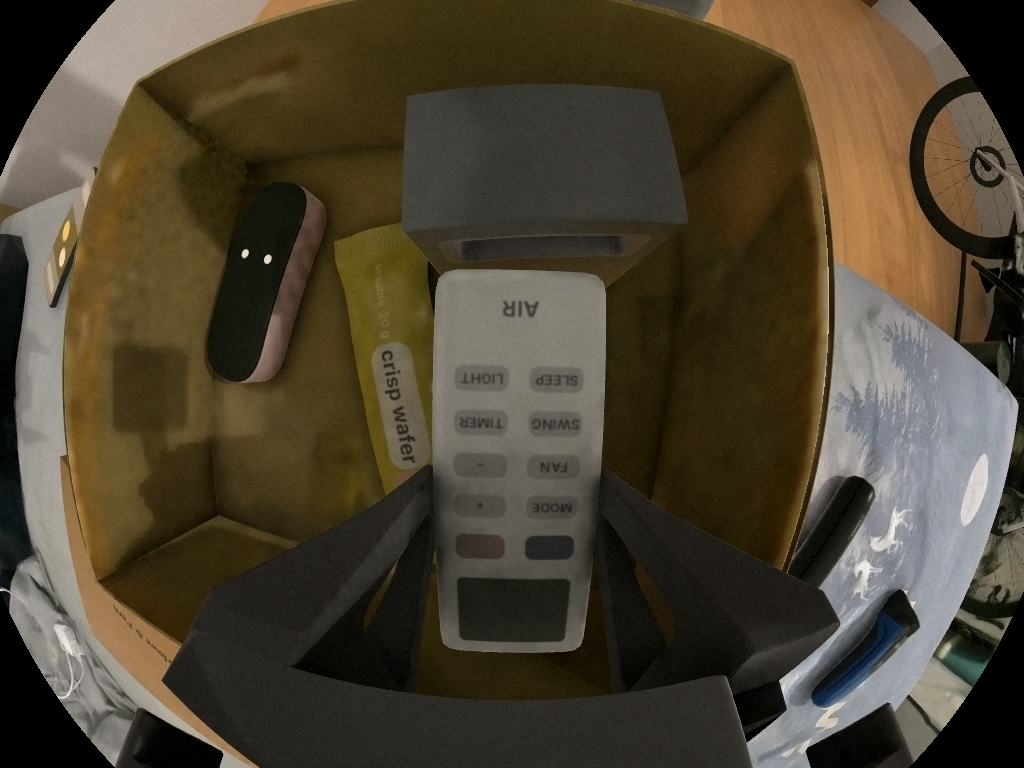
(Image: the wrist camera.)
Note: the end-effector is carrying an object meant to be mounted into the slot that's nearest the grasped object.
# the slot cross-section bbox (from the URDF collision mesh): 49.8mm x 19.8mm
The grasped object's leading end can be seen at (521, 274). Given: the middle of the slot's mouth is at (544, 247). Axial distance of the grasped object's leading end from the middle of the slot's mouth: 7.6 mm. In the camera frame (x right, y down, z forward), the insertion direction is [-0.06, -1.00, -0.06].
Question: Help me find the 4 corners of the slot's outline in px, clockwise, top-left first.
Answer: (452, 242), (638, 236), (619, 255), (462, 261)

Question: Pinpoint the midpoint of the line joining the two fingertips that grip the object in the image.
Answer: (516, 483)

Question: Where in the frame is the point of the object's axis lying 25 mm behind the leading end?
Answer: (519, 361)

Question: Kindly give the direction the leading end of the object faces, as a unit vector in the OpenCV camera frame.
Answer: [0.02, -1.00, -0.04]

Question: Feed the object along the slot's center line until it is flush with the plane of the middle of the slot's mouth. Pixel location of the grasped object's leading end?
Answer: (519, 250)

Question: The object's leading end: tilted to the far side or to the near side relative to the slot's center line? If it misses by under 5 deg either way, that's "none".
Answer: none

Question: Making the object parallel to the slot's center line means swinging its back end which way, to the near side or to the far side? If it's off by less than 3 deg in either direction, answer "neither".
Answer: neither

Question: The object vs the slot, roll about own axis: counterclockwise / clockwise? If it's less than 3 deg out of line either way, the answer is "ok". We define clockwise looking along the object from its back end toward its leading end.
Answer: ok

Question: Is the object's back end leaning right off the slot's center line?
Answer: No

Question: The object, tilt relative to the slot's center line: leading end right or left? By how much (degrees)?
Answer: 4 deg right

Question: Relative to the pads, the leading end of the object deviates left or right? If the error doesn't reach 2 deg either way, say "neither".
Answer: neither

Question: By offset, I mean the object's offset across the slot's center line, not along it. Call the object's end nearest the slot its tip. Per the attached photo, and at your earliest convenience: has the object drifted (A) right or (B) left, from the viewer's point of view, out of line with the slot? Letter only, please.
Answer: B

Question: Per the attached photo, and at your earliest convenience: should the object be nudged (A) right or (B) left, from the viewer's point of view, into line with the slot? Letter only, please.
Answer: A
